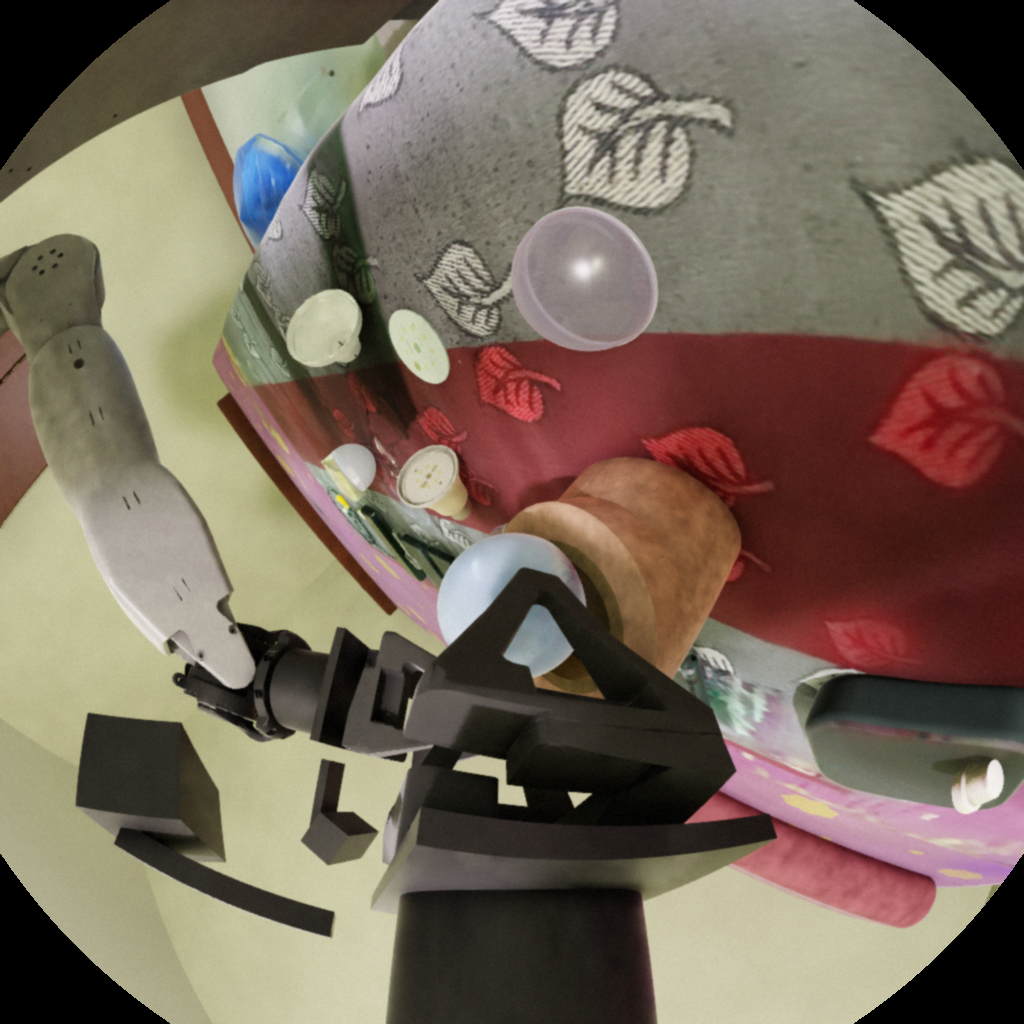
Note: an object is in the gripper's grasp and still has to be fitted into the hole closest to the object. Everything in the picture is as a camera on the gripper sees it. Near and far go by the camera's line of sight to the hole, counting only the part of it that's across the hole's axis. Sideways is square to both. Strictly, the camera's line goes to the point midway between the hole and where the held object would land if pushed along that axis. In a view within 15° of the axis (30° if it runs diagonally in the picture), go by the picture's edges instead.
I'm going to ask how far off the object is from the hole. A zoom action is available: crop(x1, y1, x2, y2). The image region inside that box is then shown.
crop(320, 440, 640, 760)
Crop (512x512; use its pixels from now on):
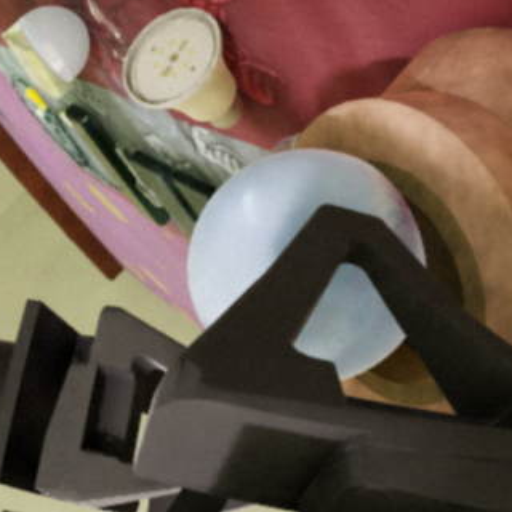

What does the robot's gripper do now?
Tilt the object's tail end 6° to the far side, pivoting on its leading end. Move the object 11.9 mm toward the bottom of the picture and 8.6 mm to the far side. Then guide it straight in.
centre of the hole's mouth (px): [381, 287]
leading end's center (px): [341, 256]
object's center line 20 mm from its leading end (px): [284, 274]
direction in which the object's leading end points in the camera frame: [0.73, -0.08, 0.68]

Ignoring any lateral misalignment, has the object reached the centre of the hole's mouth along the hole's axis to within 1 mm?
no
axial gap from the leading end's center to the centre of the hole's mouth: 16.2 mm
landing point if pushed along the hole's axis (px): [385, 241]
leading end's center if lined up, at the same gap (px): [338, 303]
